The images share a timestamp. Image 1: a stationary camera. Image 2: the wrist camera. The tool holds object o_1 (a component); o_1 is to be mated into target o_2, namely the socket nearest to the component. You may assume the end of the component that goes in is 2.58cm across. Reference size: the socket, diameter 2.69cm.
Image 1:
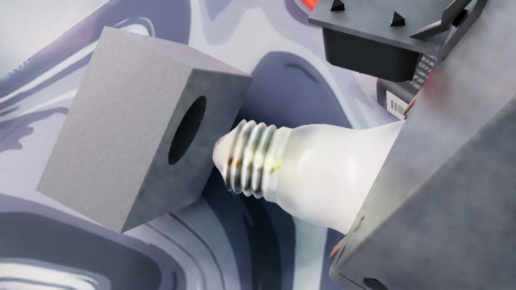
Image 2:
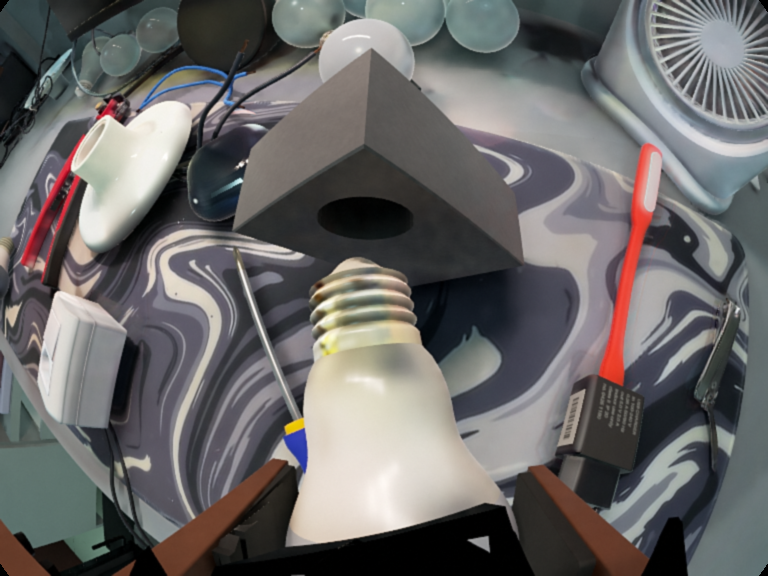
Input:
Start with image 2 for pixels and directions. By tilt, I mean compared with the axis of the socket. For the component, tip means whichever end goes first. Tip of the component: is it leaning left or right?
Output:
Left.

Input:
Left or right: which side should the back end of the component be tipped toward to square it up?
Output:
Left

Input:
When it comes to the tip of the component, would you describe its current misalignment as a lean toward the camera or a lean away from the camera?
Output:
Away

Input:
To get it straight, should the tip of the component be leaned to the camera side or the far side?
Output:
Lean it 9° to the camera side.

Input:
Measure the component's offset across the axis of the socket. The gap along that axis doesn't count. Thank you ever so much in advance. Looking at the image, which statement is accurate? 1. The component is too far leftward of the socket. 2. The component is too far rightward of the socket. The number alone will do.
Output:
1

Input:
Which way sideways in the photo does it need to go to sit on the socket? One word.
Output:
right
